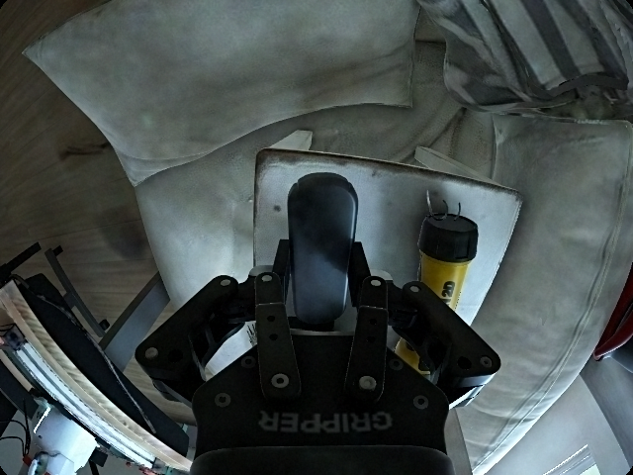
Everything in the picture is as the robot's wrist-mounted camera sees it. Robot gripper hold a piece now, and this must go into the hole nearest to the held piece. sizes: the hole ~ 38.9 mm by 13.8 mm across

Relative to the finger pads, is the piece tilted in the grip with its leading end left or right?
Right

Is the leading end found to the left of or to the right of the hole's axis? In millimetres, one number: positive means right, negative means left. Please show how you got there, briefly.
Leading end at (319, 318), hole at (308, 323)
Gap along the axis ≈ 4.1 mm
Pushed straight in, it lands at (319, 322)
Its miss has a component of 10.7 px right
Scale that way ≈ 1.31 px/mm
Offset = 10.7 / 1.31 = 8.2 mm
Answer: 8.2

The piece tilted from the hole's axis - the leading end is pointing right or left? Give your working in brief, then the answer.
Leading end at (319, 318)
50 mm back along its center line: (321, 269)
If it were straight, that would be at (314, 262)
The difference has a component of 5.7 px right
At about 1.56 px/mm, that's 5.7 / 1.56 = 3.7 mm
Its rear end leans asin(3.7 / 50) = 4° that way, so its leading end points left
Answer: Left

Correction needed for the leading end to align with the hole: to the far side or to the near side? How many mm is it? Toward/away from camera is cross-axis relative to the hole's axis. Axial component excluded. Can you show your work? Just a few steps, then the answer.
Leading end at (319, 318), hole at (308, 323)
Gap along the axis ≈ 4.1 mm
Pushed straight in, it lands at (319, 322)
Its miss has a component of 0.7 px to the near side
Scale that way ≈ 0.88 px/mm
Offset = 0.7 / 0.88 = 0.8 mm
Answer: 0.8 mm to the far side

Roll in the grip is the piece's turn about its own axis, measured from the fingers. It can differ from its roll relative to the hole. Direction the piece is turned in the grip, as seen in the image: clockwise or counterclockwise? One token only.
counterclockwise

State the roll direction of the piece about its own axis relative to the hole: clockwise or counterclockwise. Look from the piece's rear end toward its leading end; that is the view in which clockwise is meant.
Counterclockwise

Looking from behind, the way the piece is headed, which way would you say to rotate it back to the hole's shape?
Clockwise.

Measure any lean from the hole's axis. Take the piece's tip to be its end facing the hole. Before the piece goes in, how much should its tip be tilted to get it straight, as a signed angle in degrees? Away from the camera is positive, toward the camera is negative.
-9°

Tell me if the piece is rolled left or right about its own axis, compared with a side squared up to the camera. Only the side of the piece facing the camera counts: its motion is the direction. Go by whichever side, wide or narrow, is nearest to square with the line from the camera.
Right

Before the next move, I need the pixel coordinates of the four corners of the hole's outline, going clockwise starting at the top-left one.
(286, 315), (334, 318), (333, 330), (282, 327)

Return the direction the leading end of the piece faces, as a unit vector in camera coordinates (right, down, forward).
[-0.02, 0.83, 0.56]

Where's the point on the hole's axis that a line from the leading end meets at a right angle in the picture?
(308, 319)
